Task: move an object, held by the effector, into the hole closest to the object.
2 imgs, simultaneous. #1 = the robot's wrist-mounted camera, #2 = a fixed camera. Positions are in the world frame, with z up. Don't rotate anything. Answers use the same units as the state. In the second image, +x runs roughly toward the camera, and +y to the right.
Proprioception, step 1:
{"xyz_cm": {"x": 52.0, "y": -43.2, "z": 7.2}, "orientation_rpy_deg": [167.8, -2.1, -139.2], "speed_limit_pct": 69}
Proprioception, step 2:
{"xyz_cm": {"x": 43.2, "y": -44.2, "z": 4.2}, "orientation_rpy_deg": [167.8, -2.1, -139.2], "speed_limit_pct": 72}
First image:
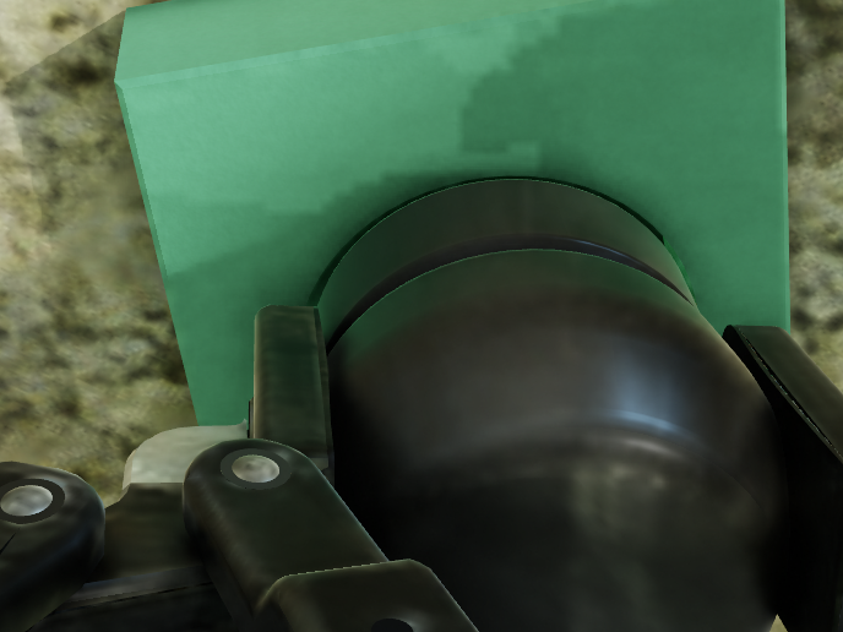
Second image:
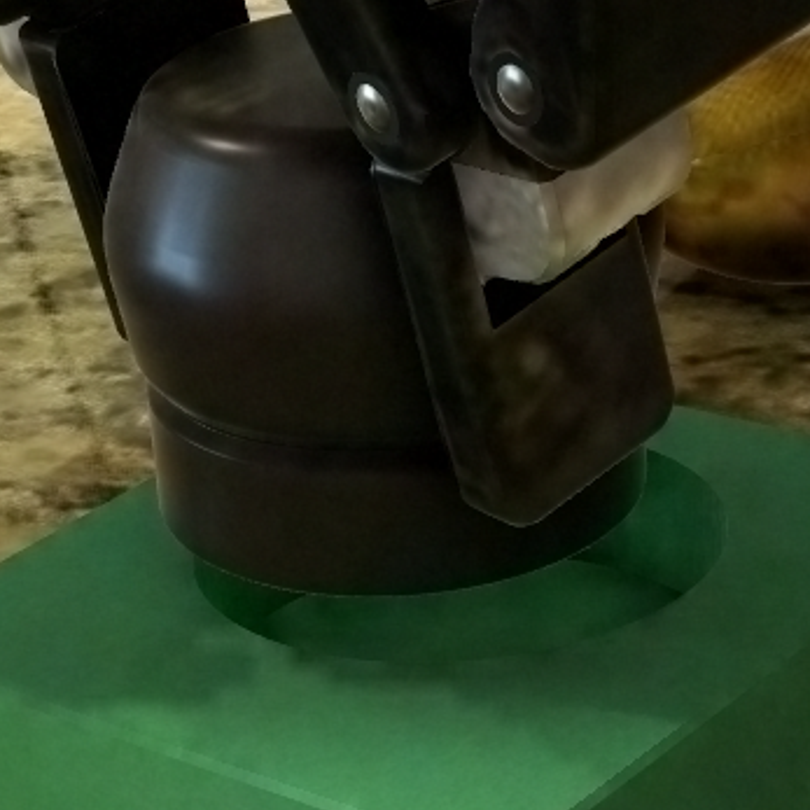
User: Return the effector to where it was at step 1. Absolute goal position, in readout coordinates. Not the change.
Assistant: {"x": 52.0, "y": -43.2, "z": 7.2}

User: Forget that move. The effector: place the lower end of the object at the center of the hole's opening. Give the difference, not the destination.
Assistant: {"x": -0.7, "y": 0.5, "z": -0.9}

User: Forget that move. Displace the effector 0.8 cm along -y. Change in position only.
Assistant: {"x": 0.0, "y": -0.8, "z": 0.0}
